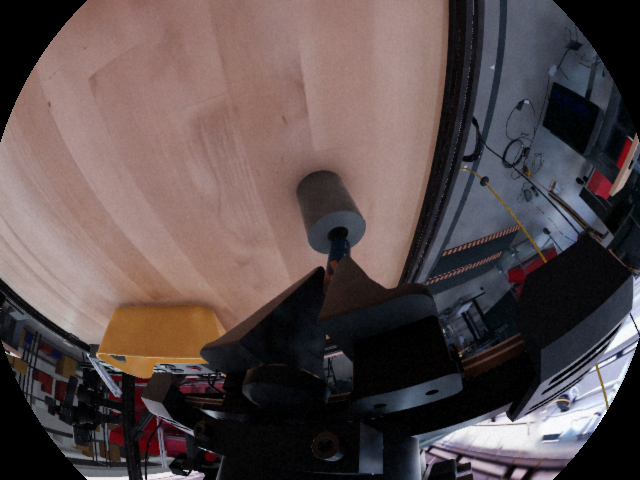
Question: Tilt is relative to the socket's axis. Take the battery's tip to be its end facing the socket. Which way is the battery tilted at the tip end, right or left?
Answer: Right
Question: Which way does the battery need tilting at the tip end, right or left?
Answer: Left
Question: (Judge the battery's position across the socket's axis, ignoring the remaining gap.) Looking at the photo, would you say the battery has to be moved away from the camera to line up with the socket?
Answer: No
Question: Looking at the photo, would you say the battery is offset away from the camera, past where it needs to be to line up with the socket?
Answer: Yes
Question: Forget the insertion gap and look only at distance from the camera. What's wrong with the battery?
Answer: Too far from the camera.
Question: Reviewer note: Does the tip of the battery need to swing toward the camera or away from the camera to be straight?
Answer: The tip needs to swing 27° toward the camera.
